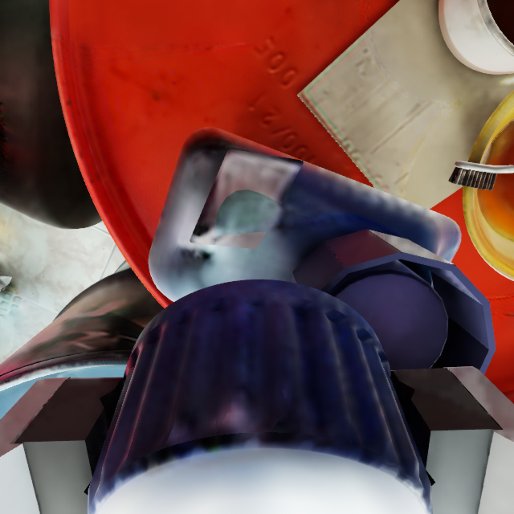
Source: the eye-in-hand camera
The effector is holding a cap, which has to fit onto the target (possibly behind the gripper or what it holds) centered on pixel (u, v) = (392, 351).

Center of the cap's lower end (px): [257, 385]
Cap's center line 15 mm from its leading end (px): [259, 461]
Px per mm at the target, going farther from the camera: 4.2
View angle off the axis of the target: 35°
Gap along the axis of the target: 7 mm
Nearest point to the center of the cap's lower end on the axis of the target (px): [405, 369]
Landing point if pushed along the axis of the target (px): [257, 366]

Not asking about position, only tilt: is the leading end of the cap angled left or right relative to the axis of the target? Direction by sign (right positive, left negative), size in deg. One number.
4

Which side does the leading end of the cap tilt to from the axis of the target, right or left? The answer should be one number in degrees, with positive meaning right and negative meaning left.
4

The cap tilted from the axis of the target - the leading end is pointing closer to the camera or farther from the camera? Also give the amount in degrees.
14° closer

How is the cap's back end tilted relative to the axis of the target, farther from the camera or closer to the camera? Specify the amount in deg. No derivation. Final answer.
14° farther
